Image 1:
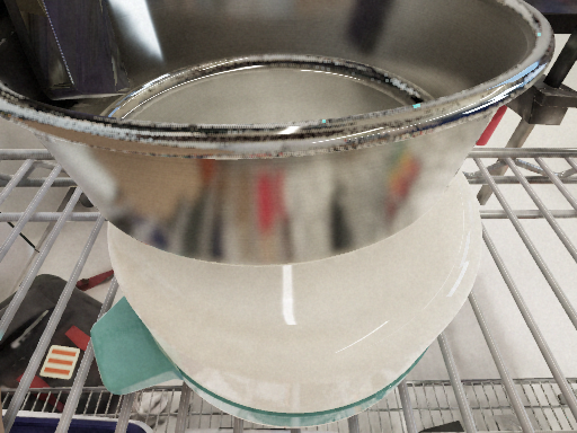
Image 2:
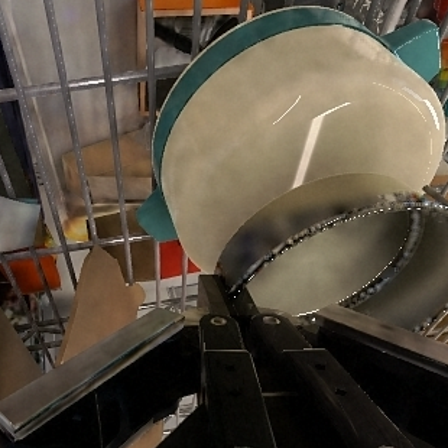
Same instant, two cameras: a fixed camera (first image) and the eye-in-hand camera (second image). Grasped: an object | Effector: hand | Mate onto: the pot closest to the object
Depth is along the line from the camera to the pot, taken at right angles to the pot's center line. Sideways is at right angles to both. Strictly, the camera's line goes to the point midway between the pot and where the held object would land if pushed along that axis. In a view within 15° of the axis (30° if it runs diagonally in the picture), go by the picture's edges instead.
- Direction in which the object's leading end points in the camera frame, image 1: [0.02, 0.71, 0.71]

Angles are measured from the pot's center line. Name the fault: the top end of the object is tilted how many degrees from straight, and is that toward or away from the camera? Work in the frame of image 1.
5 degrees away from the camera

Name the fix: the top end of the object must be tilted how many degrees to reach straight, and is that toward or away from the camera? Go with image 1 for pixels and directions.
5 degrees toward the camera
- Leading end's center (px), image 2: [311, 258]

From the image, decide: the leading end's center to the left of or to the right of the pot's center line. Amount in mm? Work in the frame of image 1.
Left, 7.1 mm

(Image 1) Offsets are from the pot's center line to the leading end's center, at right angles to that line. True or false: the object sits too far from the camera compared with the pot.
False
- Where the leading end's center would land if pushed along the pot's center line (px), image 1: [273, 188]
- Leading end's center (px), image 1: [271, 133]
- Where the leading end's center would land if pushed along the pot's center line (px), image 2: [292, 226]
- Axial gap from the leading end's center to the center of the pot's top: 19.9 mm
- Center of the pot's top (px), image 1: [296, 174]
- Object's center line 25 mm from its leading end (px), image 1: [265, 25]
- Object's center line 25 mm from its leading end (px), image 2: [337, 301]

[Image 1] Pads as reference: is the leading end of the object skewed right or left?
Left
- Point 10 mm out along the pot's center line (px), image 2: [321, 229]
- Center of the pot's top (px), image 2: [311, 214]

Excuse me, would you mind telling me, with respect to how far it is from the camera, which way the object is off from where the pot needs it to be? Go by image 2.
Too far from the camera

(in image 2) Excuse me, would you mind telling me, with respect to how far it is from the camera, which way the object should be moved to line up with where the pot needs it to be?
Nearer the camera
